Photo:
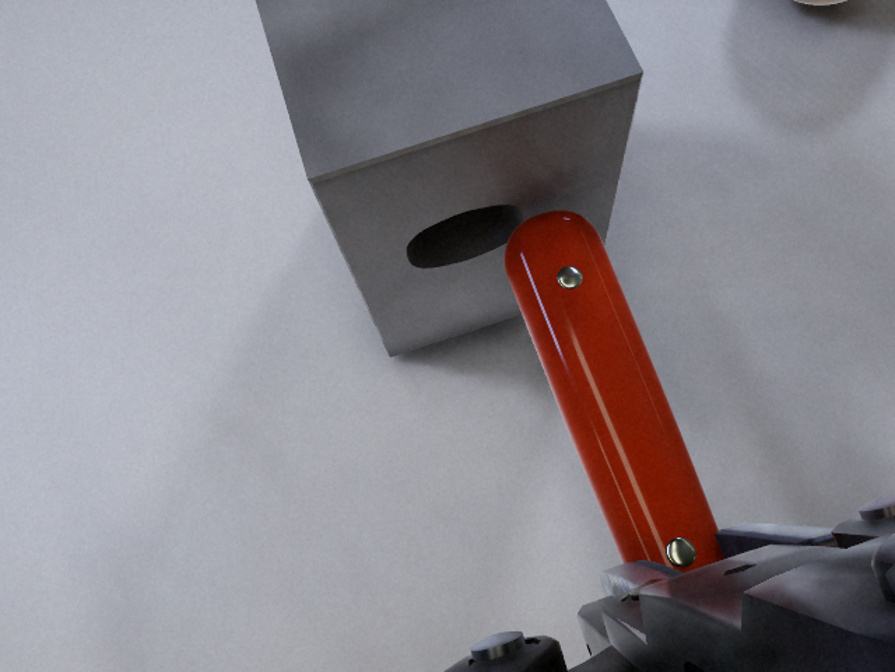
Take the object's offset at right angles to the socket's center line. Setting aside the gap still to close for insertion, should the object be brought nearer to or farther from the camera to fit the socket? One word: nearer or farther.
farther

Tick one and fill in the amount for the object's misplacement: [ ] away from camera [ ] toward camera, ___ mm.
Toward camera, 2 mm

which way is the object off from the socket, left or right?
right

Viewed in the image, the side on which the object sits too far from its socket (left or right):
Right
